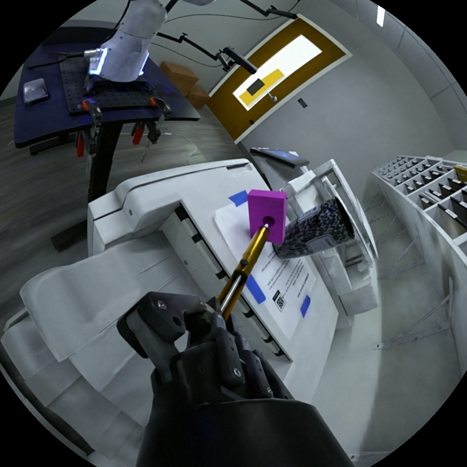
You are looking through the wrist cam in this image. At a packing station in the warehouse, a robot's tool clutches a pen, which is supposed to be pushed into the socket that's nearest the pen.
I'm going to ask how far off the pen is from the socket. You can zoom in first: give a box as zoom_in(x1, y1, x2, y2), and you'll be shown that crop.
zoom_in(230, 170, 330, 270)
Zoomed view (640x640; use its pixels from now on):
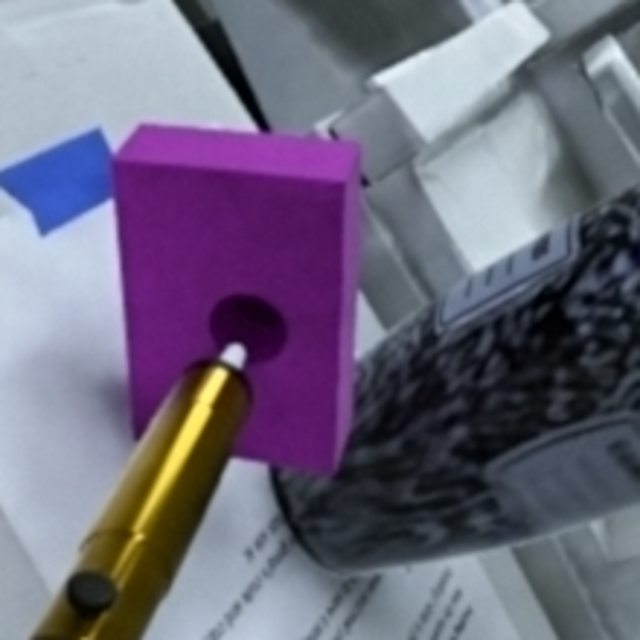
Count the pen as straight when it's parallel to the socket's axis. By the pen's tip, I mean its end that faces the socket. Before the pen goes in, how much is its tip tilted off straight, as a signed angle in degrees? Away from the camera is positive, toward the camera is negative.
+5.9°
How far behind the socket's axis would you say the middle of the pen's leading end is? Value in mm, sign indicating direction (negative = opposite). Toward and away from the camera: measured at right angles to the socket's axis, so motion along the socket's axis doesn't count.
0.1
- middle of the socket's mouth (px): [247, 329]
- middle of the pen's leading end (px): [235, 353]
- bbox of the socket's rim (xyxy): [208, 294, 287, 364]
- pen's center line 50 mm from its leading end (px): [182, 458]
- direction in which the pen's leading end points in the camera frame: [0.38, -0.49, 0.78]
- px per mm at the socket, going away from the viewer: 3.1
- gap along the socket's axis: 11.3 mm
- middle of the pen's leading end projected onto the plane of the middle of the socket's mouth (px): [247, 329]
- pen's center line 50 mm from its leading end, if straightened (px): [175, 474]
